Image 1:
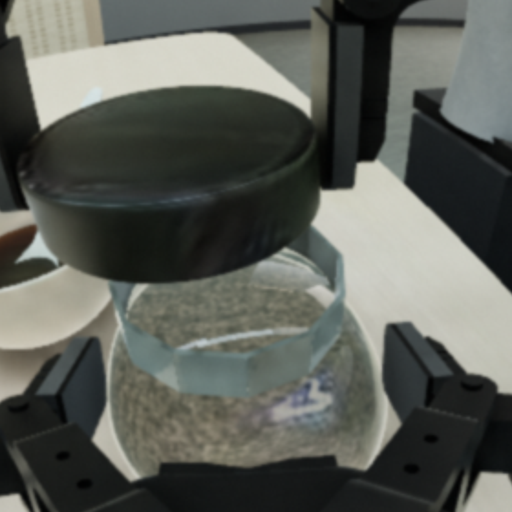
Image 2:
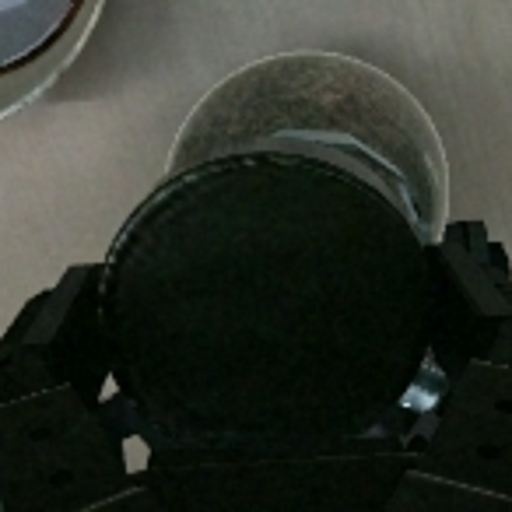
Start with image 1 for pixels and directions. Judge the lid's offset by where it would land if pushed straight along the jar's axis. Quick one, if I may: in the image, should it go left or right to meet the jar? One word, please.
right
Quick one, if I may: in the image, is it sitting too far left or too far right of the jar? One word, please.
left
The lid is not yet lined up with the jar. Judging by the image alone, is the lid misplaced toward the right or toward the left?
Toward the left
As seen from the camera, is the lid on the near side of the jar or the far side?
far
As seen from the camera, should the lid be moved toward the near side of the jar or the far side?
near
